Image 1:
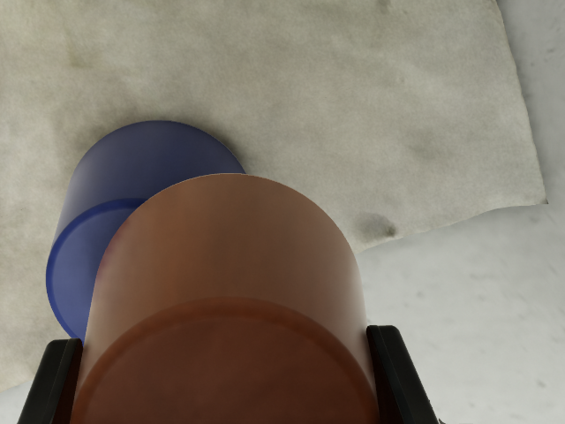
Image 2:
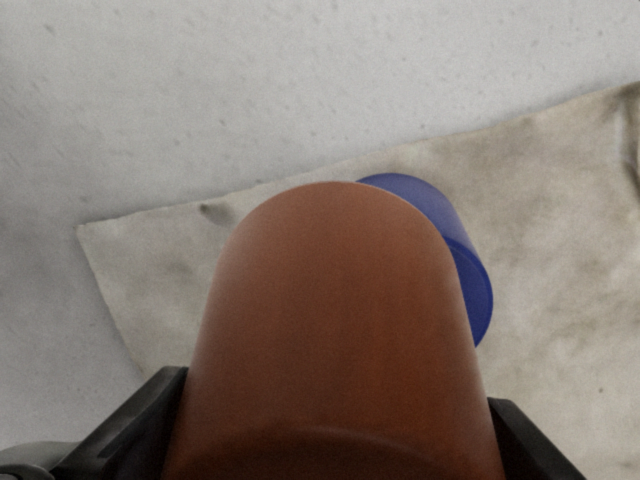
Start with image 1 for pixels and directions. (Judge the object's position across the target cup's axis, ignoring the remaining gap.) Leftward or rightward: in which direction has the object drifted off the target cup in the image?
Rightward
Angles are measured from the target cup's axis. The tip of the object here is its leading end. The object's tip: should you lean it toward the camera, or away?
toward
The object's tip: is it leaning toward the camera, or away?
away
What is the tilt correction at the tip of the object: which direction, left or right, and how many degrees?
Left, 2°
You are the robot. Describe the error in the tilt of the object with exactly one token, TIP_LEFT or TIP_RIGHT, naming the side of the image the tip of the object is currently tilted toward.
TIP_RIGHT
